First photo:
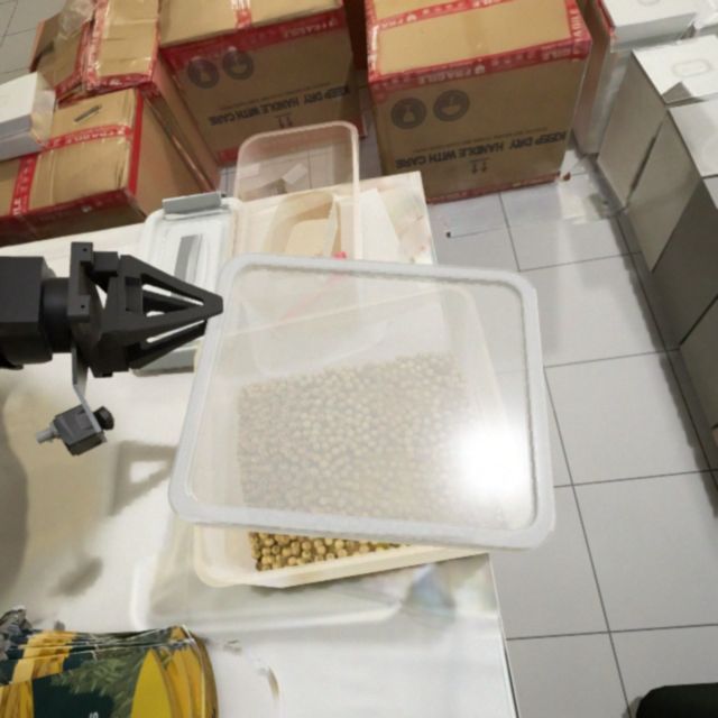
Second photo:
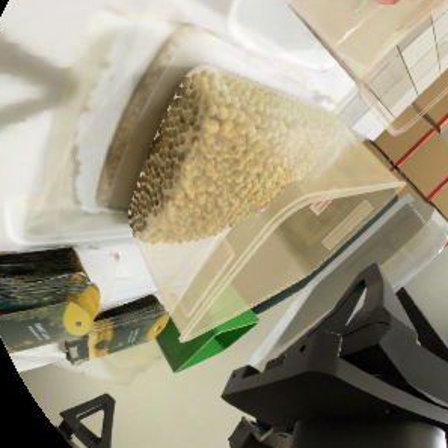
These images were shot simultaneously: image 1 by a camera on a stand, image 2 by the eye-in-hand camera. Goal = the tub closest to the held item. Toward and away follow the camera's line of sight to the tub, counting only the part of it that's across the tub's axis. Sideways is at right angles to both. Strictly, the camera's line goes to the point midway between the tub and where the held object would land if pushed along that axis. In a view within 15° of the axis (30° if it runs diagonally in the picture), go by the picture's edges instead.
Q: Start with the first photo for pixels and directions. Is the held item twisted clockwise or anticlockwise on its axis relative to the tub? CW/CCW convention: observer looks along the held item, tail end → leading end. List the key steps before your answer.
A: Across its leading end, its midline runs from (202, 377) to (538, 403)
Matched to the tub, that would run from (198, 412) to (531, 369)
So it's rolled about 13° clockwise
Final answer: Clockwise
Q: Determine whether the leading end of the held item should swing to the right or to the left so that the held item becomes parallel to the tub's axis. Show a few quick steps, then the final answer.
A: Leading end at (368, 390)
10 mm back along its center line: (368, 385)
If it were straight, that would be at (366, 385)
The difference has a component of 2.3 px to the right
At about 1.33 px/mm, that's 2.3 / 1.33 = 1.7 mm
Its tail end leans asin(1.7 / 10) = 10° that way, so its leading end points to the left
Final answer: Right
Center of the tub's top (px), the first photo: (342, 421)
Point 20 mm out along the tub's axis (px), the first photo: (337, 412)
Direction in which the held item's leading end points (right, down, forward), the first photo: [-0.01, 0.45, 0.89]
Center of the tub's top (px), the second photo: (306, 257)
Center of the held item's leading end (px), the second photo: (341, 266)
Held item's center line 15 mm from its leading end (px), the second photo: (351, 275)
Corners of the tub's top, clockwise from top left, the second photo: (294, 198), (409, 182), (310, 274), (175, 346)
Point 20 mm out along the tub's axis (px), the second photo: (318, 272)
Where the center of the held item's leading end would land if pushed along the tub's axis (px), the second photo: (325, 246)
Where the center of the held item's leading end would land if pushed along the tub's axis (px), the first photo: (374, 403)
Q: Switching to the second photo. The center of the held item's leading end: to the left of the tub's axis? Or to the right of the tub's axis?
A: Right
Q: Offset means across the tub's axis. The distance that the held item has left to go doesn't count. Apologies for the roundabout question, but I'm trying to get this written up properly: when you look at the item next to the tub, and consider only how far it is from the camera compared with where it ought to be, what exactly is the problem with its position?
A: It's too far from the camera
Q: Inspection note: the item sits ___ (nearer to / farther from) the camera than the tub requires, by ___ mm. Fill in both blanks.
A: Farther from, 17.7 mm
